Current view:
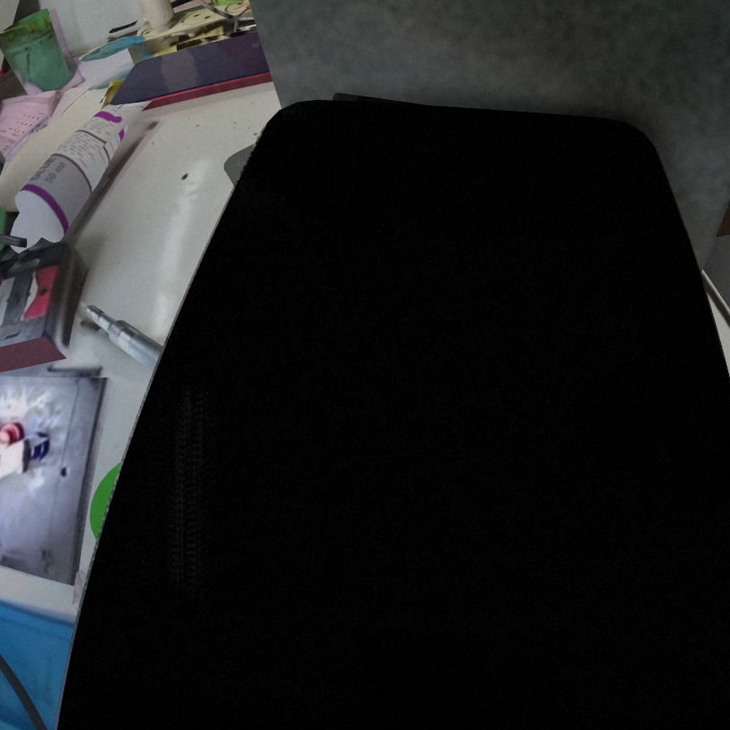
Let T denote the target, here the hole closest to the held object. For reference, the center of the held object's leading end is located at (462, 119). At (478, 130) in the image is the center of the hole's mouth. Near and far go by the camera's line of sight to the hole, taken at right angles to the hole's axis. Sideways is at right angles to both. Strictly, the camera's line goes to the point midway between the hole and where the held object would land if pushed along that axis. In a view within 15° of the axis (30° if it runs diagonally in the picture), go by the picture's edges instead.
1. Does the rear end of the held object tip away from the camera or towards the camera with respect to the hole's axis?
towards
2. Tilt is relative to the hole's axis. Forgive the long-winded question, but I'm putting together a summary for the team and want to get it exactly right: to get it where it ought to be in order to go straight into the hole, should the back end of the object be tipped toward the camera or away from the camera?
Away
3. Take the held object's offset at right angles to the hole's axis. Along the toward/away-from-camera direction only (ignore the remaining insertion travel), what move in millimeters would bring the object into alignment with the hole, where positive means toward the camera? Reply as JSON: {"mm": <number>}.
{"mm": -10}
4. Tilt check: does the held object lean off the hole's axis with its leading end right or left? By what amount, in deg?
left, 17°
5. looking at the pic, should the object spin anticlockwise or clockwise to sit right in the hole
anticlockwise
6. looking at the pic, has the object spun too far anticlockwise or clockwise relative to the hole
clockwise
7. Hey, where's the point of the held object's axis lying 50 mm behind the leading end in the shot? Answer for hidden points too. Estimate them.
(450, 350)
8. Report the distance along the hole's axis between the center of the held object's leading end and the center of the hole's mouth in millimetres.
11 mm
